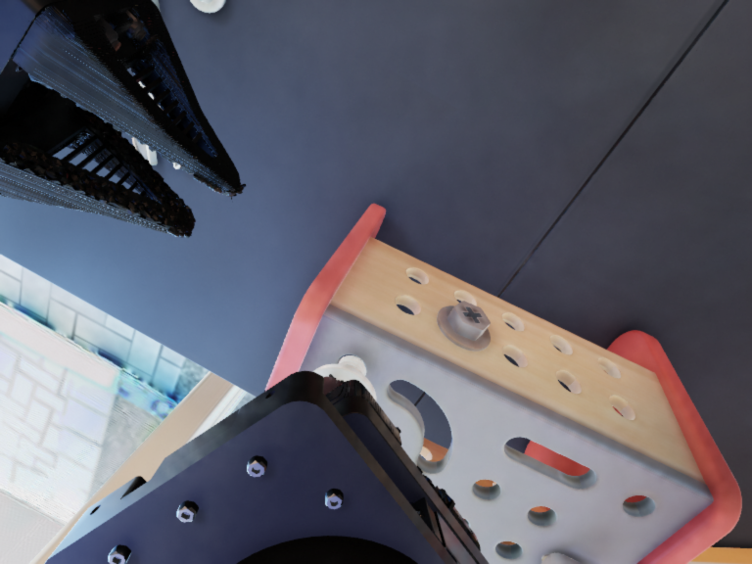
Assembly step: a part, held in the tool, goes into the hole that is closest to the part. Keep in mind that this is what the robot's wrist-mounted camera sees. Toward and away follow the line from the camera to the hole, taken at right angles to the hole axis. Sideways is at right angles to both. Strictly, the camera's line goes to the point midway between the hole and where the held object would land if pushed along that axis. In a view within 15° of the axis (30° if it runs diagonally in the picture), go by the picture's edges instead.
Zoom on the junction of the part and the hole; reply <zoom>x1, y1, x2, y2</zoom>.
<zoom>310, 320, 410, 420</zoom>
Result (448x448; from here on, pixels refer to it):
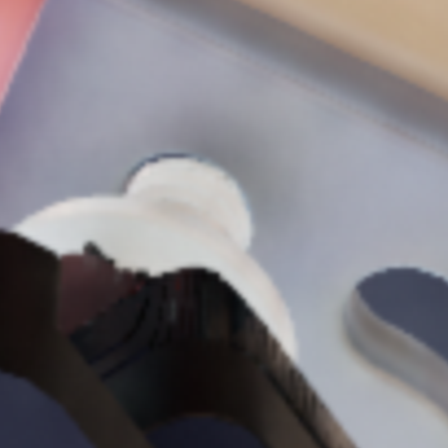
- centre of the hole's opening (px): (181, 212)
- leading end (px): (189, 201)
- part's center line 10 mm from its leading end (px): (166, 254)
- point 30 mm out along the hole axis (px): (111, 379)
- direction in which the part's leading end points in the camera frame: [0.20, -0.39, 0.90]
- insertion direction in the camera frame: [0.19, -0.39, 0.90]
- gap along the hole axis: 3.6 mm
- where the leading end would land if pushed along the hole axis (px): (197, 184)
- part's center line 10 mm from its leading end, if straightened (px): (167, 253)
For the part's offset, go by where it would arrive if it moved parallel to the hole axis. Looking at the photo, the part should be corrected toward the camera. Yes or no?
No
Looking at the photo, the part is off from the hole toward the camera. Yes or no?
Yes
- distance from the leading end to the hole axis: 4.6 mm
